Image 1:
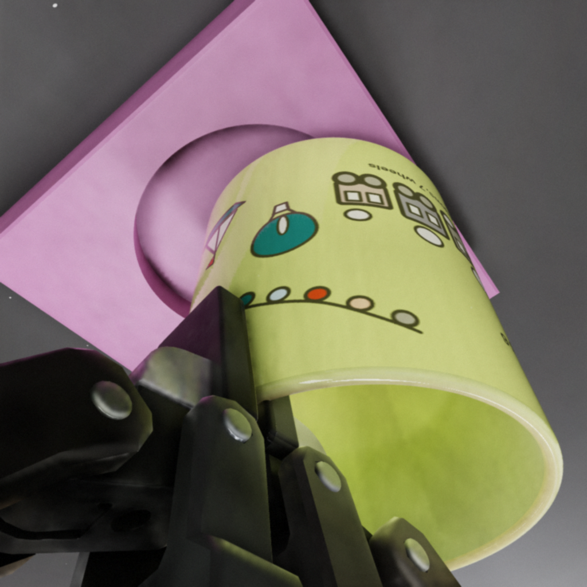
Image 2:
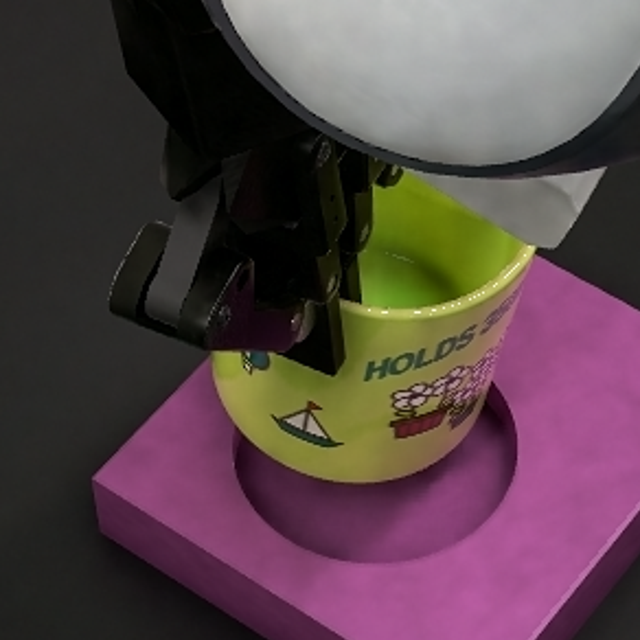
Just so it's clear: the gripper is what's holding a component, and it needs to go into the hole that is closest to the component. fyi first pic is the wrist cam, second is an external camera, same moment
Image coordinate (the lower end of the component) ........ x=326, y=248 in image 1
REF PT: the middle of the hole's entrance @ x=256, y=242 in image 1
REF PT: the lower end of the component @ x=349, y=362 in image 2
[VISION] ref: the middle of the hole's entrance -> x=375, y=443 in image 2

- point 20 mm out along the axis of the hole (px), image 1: x=262, y=271
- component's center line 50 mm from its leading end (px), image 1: x=338, y=352
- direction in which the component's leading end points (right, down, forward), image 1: [-0.02, -0.64, 0.77]
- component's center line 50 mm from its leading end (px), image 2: x=369, y=273
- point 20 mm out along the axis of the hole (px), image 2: x=375, y=403
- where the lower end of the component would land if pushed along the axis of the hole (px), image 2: x=349, y=383
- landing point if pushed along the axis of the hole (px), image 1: x=320, y=234
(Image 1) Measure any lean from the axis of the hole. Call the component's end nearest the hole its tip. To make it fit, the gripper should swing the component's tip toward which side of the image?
Left
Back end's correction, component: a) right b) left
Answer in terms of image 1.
a
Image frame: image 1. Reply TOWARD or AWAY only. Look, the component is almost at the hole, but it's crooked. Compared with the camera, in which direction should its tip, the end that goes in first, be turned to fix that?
AWAY
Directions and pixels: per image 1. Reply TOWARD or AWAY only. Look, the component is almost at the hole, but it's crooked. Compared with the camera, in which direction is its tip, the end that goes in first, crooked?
TOWARD
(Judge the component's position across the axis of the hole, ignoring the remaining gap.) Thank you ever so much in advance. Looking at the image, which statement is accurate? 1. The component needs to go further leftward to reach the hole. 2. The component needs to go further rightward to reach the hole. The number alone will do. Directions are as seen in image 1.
1
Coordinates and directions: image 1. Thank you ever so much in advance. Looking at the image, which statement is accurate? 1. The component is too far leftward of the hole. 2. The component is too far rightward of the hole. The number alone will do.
2
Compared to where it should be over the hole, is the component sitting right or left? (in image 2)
left
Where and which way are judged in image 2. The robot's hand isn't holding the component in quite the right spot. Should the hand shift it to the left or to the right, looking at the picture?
It should shift it to the right.
